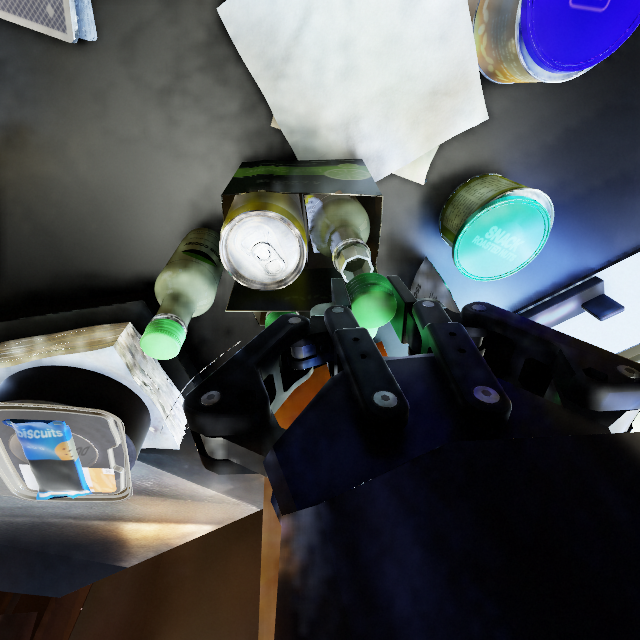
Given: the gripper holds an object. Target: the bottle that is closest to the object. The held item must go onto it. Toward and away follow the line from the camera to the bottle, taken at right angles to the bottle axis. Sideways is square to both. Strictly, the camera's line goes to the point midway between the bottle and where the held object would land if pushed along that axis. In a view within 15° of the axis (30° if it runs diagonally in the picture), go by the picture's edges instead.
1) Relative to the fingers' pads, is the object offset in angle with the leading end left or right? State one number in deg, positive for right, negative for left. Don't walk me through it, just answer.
0
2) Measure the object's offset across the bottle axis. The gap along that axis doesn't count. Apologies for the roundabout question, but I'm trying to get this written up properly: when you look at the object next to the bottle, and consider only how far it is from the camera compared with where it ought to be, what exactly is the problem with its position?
It's too close to the camera
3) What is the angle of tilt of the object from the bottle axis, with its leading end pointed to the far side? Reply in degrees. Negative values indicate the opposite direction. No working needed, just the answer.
-3
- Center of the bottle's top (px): (357, 270)
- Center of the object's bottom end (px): (366, 291)
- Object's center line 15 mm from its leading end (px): (371, 308)
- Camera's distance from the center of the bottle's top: 18.9 cm
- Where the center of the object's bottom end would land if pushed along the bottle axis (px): (356, 267)
